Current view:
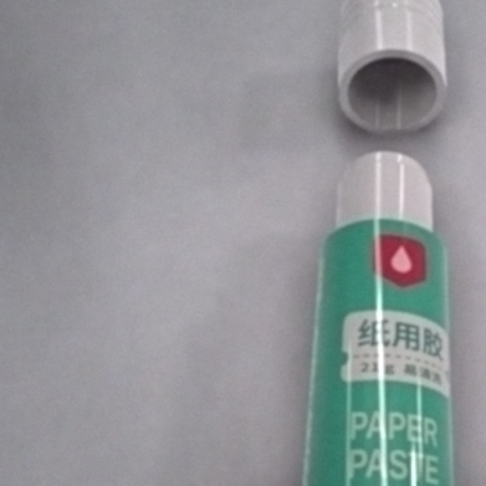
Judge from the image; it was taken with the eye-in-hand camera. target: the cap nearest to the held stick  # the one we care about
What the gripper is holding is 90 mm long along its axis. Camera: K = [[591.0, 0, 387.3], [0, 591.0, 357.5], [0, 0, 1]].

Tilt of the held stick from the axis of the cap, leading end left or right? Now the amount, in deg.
1 degree right
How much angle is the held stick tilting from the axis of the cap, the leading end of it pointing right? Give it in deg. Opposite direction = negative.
1
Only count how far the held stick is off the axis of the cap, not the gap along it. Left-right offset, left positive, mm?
2 mm
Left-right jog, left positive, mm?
-2 mm
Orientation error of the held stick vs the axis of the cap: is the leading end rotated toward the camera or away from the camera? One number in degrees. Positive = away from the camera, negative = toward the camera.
1
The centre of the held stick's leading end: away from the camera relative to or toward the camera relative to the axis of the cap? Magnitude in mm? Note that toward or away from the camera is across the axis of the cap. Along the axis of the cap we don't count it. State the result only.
3 mm toward
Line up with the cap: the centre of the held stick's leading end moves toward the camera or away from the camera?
Away
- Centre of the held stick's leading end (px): (385, 181)
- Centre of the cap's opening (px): (392, 95)
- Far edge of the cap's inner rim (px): (392, 129)
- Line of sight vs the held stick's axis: 49 degrees
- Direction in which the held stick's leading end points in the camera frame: [0.02, -0.91, 0.41]
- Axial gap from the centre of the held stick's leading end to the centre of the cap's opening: 27 mm
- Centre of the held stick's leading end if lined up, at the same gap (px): (393, 188)
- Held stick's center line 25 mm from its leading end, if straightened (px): (386, 284)
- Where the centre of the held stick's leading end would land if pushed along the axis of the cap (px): (384, 87)
